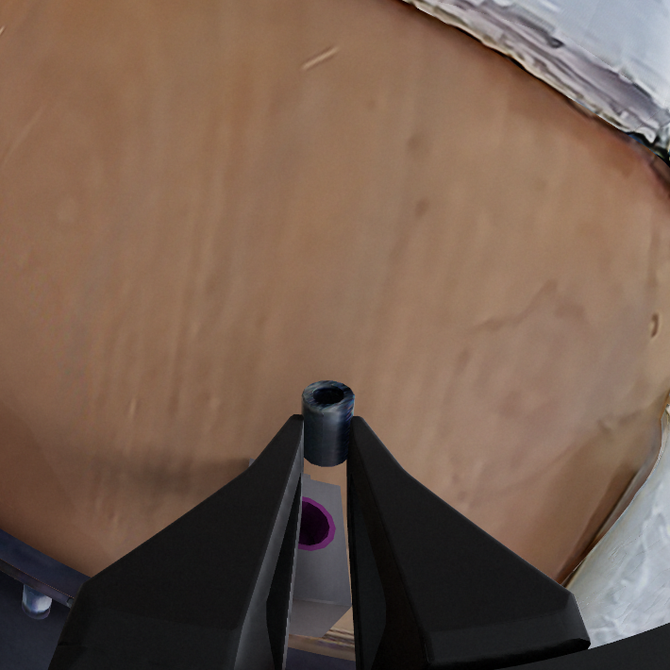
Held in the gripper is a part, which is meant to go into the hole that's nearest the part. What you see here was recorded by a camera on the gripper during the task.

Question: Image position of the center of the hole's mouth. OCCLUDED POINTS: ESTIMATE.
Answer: (302,521)

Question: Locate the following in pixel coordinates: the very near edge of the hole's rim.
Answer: (292,541)

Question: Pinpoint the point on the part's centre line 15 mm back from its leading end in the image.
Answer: (327,406)

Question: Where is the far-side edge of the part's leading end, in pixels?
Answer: (333,436)

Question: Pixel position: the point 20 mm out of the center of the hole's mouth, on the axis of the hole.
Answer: (328,477)

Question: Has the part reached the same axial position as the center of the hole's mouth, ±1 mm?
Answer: No

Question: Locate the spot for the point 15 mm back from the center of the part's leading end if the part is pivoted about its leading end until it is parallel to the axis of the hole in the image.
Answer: (347,408)

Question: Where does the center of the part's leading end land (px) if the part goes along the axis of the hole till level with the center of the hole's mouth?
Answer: (297,503)

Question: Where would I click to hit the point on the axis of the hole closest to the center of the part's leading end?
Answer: (332,469)

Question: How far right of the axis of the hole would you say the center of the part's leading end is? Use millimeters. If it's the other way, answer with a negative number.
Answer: -4

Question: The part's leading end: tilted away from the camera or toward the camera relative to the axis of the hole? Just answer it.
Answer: Away

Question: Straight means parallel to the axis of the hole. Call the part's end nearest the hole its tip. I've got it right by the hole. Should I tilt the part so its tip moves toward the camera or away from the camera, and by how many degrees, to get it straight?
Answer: Tip toward the camera, 7°

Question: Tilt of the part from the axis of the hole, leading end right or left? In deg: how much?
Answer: Right, 18 deg

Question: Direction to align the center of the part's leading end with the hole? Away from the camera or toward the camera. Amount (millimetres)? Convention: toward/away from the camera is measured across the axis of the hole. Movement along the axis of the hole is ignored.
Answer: Toward, 5 mm

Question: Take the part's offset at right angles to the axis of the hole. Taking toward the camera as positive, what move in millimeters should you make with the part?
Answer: 5 mm
